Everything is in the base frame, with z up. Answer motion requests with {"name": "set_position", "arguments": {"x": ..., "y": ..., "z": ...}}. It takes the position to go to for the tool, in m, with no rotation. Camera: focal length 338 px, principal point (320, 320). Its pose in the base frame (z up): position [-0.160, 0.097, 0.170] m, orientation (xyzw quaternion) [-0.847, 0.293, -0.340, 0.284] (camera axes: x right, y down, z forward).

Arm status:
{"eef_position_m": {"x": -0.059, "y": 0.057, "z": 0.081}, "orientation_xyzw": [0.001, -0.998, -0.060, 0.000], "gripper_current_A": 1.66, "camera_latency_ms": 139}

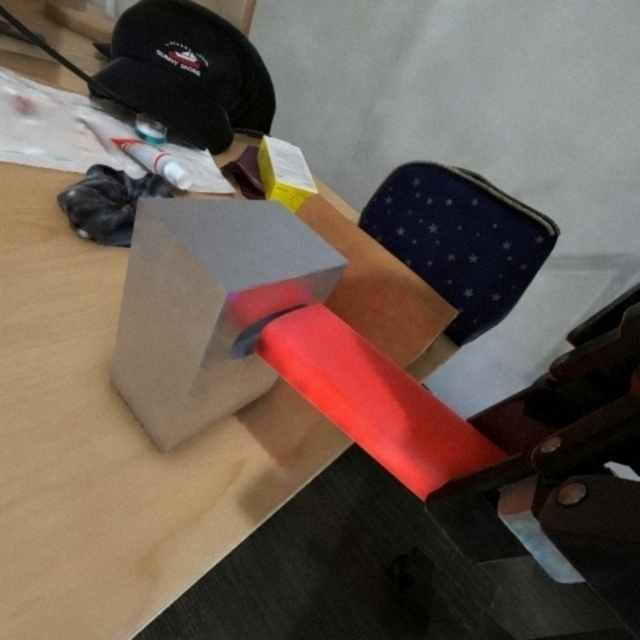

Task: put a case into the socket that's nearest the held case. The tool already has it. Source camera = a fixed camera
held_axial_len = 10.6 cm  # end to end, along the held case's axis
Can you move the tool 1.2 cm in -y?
{"name": "set_position", "arguments": {"x": -0.059, "y": 0.045, "z": 0.081}}

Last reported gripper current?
1.66 A

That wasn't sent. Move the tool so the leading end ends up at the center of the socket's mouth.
{"name": "set_position", "arguments": {"x": -0.065, "y": 0.061, "z": 0.078}}
